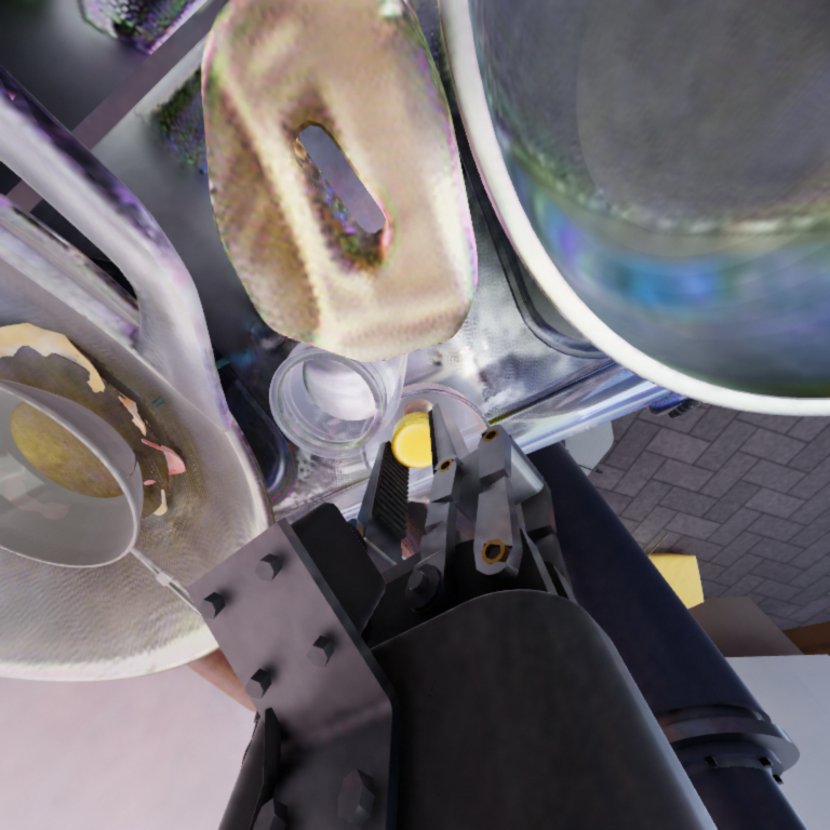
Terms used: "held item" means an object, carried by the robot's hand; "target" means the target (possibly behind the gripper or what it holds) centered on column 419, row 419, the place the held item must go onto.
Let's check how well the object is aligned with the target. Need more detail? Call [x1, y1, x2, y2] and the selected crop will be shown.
[350, 360, 460, 470]
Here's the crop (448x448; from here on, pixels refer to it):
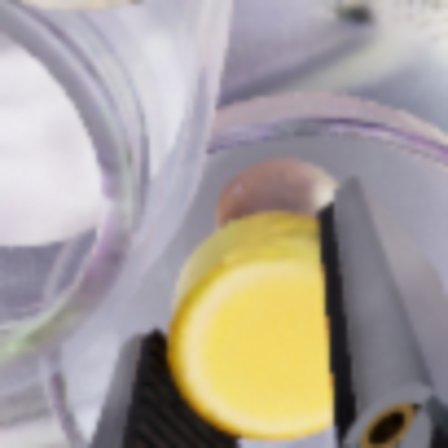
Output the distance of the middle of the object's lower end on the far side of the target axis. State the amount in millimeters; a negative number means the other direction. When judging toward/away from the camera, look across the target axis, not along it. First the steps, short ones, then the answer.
Leading end at (274, 304), target at (281, 242)
Gap along the axis ≈ 29.1 mm
Pushed straight on, it lands at (281, 222)
Its miss has a component of 19.4 px toward the camera
Scale that way ≈ 5.09 px/mm
Offset = 19.4 / 5.09 = 3.8 mm
Final answer: -3.8
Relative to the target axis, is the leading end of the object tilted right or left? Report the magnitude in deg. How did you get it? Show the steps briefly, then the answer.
Leading end at (274, 304)
10 mm back along its center line: (277, 338)
If it were straight, that would be at (272, 338)
The difference has a component of 5.0 px right
At about 6.84 px/mm, that's 5.0 / 6.84 = 0.7 mm
Its back end leans asin(0.7 / 10) = 4° that way, so its leading end points left
Final answer: Left, 4 deg
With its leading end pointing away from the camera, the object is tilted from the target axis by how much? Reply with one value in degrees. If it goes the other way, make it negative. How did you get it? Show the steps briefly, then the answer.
If it were straight, the object would be seen about 30° from end-on
It's seen about 29° from end-on
Its back end leans 30 - 29 = 1° toward the camera, so its leading end points away from the camera
Final answer: 1
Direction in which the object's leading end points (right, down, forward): [-0.03, -0.42, 0.91]
